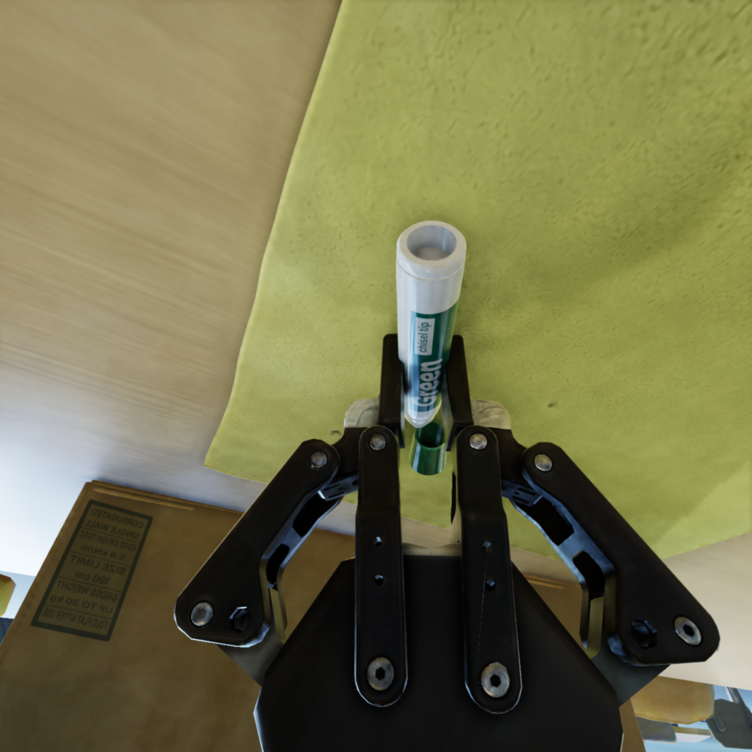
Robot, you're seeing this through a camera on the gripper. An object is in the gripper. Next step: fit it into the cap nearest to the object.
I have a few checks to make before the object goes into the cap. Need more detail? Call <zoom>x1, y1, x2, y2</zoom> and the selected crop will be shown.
<zoom>320, 330, 480, 490</zoom>
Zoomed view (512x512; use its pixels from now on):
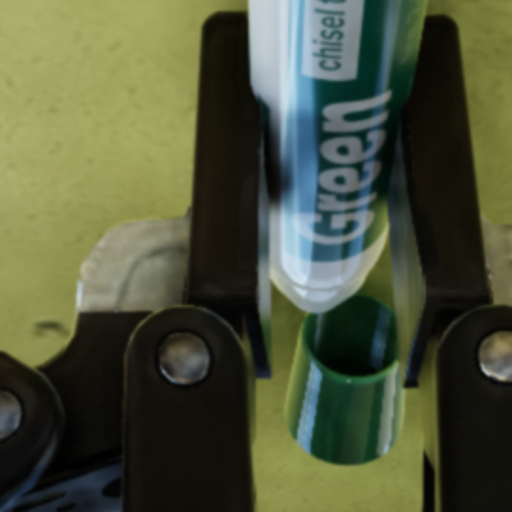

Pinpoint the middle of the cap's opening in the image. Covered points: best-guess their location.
(354, 334)

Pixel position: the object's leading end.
(315, 287)

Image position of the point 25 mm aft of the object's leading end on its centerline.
(321, 209)

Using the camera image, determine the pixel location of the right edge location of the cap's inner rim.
(403, 341)

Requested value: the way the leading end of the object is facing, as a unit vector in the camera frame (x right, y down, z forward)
[0.06, 0.50, 0.86]

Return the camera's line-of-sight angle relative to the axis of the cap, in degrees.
34

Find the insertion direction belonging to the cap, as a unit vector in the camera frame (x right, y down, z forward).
[0.02, 0.67, 0.74]

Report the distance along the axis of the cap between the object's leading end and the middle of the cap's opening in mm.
8.5 mm

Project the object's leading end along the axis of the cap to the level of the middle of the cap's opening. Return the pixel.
(312, 321)

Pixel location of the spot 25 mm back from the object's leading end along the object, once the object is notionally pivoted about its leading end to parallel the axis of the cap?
(325, 176)

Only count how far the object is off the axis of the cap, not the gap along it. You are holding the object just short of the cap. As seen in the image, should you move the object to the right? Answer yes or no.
Yes

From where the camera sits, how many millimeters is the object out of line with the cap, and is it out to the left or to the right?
6.4 mm, to the left

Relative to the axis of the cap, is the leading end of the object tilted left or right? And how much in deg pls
0 degrees

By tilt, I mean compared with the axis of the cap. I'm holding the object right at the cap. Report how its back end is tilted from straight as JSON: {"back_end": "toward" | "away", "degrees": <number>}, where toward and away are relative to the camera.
{"back_end": "toward", "degrees": 12}

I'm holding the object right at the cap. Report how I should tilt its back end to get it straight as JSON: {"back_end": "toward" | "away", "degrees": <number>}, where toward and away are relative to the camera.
{"back_end": "away", "degrees": 12}

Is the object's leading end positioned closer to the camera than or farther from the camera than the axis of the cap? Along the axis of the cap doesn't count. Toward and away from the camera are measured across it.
farther

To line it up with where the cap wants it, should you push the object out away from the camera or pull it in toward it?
Pull in

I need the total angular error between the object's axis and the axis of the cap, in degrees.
12
